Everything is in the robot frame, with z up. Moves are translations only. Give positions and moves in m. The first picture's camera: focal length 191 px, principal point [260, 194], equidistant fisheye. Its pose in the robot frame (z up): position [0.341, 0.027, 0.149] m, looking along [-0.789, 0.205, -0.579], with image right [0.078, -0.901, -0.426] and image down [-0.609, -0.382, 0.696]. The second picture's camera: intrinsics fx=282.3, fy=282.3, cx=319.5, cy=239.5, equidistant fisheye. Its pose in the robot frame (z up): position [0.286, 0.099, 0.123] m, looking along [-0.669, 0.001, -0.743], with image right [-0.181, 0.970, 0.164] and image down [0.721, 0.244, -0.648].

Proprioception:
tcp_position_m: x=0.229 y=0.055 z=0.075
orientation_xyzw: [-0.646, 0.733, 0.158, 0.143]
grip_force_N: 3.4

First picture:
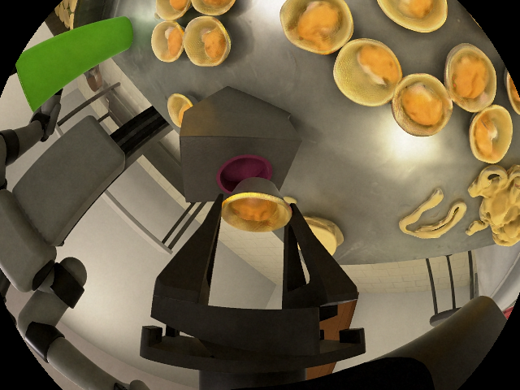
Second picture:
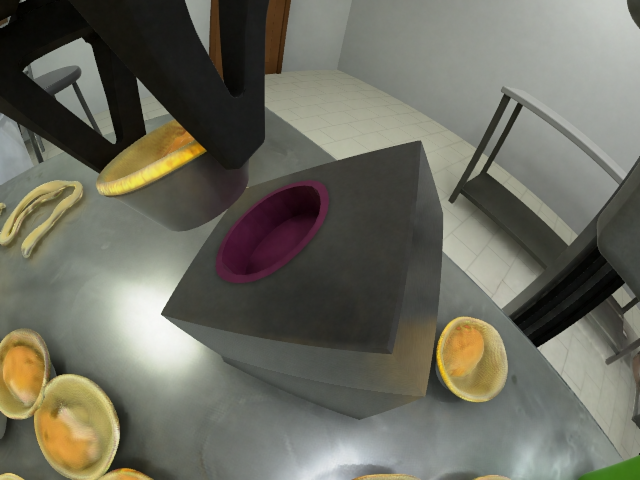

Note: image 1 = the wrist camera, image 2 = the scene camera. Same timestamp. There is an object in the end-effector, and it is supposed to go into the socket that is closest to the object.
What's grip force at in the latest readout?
3.4 N
